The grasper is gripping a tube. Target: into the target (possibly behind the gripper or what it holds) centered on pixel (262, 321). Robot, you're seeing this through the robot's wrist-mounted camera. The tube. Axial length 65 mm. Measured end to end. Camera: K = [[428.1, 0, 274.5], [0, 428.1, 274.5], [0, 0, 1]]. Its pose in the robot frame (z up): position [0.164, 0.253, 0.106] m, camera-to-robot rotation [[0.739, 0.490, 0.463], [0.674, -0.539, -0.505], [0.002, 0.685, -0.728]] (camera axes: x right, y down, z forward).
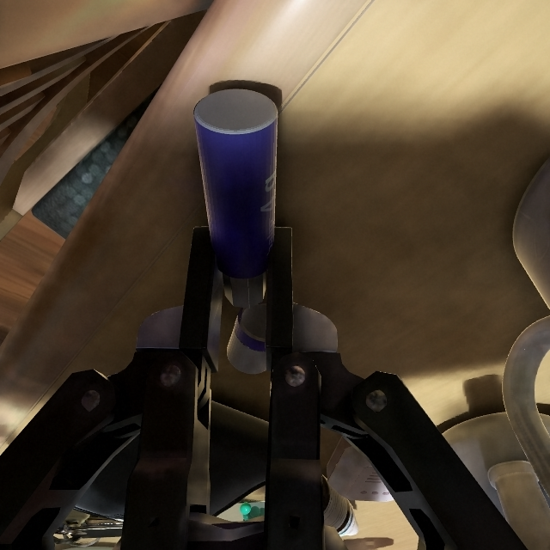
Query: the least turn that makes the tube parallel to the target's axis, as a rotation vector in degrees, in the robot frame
[-7, -3, -15]
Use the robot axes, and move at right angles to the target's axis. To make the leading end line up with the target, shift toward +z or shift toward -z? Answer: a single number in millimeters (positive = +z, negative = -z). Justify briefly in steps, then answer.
Move to the right ≈ 9.0 mm, along [0.87, 0.43, 0.23]
Move away from the viewer ≈ -0.1 mm, along [0.21, 0.10, -0.97]
z: 9.0 × 0.23 + -0.1 × -0.97 = 2.2 mm
=> 2.2
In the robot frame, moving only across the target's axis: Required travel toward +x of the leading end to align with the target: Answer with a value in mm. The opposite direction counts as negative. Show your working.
Move to the right ≈ 9.0 mm, along [0.87, 0.43, 0.23]
Move away from the viewer ≈ -0.1 mm, along [0.21, 0.10, -0.97]
x: 9.0 × 0.87 + -0.1 × 0.21 = 7.8 mm
=> 7.8
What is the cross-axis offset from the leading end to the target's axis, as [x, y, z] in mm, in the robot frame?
[7.8, 3.9, 2.2]
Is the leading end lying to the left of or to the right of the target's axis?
left
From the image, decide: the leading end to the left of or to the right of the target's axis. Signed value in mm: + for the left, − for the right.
9.0
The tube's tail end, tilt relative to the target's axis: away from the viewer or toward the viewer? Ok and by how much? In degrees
toward, 11°
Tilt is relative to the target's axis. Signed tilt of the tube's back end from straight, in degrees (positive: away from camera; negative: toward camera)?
-11°
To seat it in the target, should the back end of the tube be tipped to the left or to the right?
right
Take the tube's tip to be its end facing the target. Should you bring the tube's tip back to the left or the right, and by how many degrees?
The left, 12°
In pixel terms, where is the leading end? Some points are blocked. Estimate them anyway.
(245, 291)
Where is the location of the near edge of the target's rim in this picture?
(257, 337)
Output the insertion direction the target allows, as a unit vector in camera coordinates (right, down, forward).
[-0.28, 0.70, 0.66]
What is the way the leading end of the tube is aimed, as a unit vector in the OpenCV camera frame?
[-0.03, 0.63, 0.77]
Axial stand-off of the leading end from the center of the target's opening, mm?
10.1 mm
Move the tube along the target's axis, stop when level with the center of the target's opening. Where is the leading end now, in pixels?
(238, 311)
